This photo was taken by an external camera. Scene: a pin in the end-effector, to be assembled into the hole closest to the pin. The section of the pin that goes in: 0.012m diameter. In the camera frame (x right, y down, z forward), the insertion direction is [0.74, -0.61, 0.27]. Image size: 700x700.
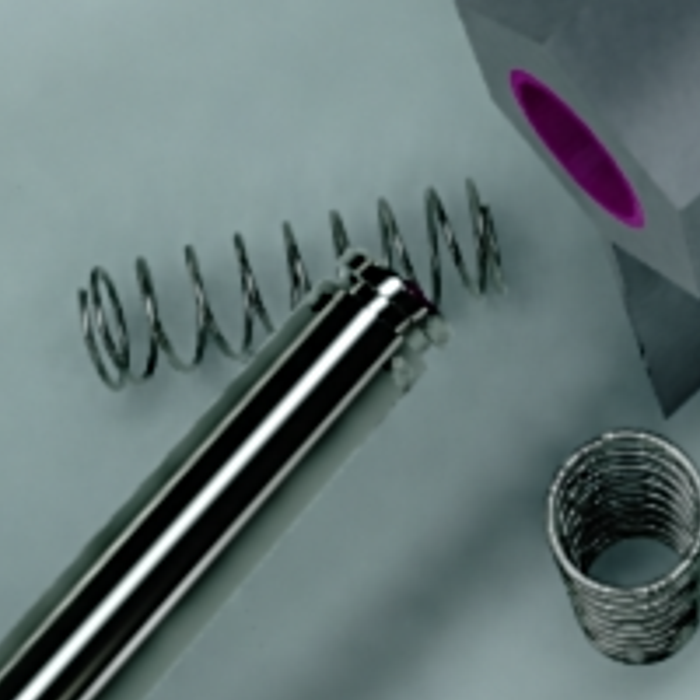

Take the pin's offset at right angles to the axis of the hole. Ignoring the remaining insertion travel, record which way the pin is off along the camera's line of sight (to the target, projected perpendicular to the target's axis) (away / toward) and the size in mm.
Toward, 3 mm

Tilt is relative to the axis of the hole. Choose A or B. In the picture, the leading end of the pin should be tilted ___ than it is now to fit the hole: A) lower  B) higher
A
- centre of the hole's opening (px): (576, 150)
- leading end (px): (405, 289)
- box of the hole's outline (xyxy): [519, 81, 635, 217]
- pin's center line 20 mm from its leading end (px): (246, 471)
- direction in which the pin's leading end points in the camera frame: [0.63, -0.72, 0.29]
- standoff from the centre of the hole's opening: 20 mm
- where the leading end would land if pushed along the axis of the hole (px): (580, 141)
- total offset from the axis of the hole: 3 mm
